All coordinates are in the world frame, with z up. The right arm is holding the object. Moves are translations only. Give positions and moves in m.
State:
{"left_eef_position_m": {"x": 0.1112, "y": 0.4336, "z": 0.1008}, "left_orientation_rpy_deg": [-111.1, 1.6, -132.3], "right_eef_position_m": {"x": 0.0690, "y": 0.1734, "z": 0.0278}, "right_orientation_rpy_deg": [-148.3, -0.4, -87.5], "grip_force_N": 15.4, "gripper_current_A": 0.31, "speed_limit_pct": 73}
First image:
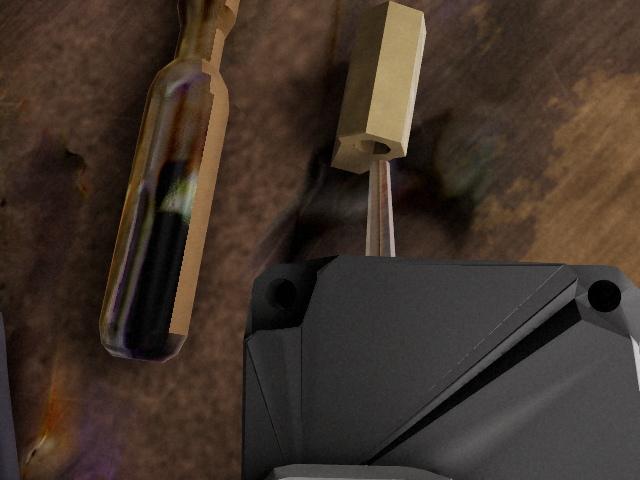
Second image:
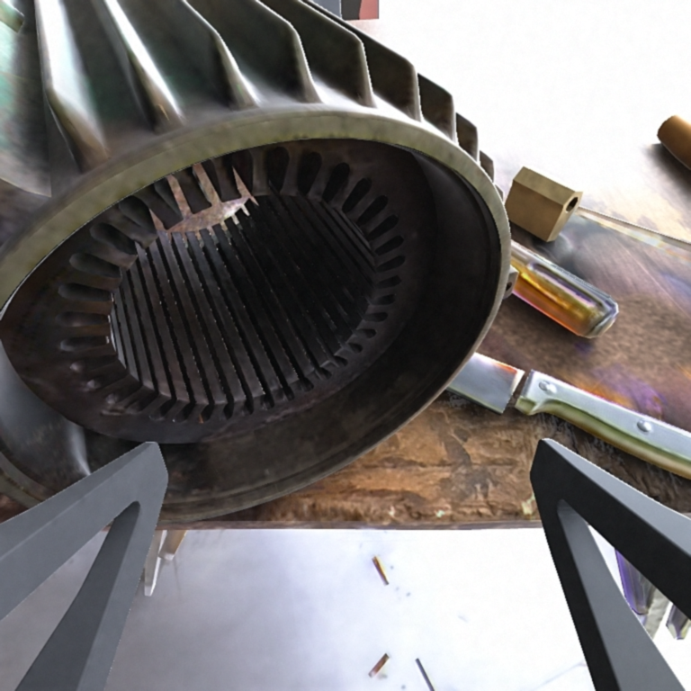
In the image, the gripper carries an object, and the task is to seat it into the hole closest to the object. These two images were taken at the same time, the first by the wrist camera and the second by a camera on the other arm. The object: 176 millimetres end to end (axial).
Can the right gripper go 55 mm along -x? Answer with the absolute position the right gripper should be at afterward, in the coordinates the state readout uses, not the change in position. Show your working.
Now at {"x": 0.0690, "y": 0.1734, "z": 0.0278}
Move by {"x": -0.0550, "y": 0.0000, "z": 0.0000}
x: 0.0690 - 0.0550 = 0.0140
y: 0.1734 + 0.0000 = 0.1734
z: 0.0278 + 0.0000 = 0.0278
Final answer: {"x": 0.0140, "y": 0.1734, "z": 0.0278}
